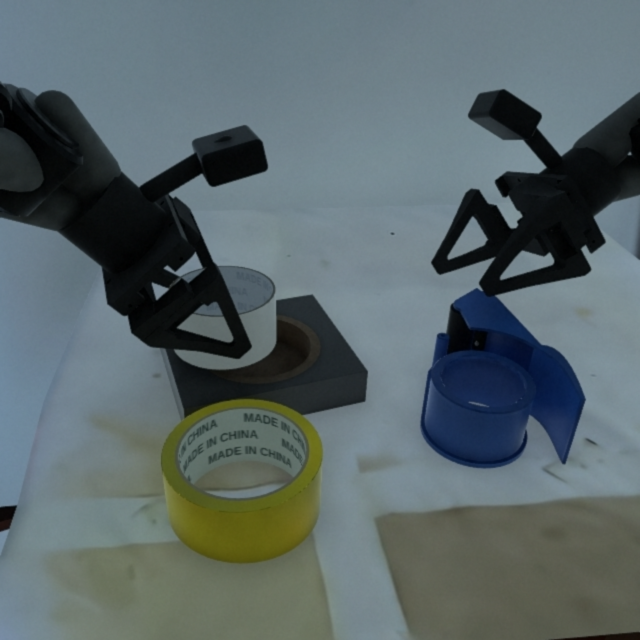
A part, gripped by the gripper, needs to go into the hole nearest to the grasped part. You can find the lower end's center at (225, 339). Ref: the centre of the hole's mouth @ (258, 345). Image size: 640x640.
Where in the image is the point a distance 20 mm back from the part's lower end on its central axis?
(223, 318)

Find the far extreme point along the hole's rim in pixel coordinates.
(256, 317)

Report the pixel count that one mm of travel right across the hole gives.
1.3

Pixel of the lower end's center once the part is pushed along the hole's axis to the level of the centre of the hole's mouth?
(225, 343)

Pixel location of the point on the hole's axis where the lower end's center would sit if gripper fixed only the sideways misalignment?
(258, 342)

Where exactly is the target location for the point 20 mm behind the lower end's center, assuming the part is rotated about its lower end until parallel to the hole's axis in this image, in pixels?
(223, 318)

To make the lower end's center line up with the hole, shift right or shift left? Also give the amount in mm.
right, 26.2 mm

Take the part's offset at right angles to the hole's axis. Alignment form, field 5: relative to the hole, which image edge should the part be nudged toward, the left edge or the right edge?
Right edge

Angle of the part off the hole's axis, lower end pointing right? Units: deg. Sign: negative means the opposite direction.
0

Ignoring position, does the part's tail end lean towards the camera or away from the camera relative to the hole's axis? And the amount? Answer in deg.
away, 1 degree

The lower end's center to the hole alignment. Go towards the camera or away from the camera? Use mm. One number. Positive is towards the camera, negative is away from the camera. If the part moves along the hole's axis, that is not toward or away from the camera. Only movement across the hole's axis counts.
5.7

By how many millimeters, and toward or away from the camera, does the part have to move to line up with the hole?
5.7 mm toward the camera.

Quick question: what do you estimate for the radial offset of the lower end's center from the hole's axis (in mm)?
26.9 mm
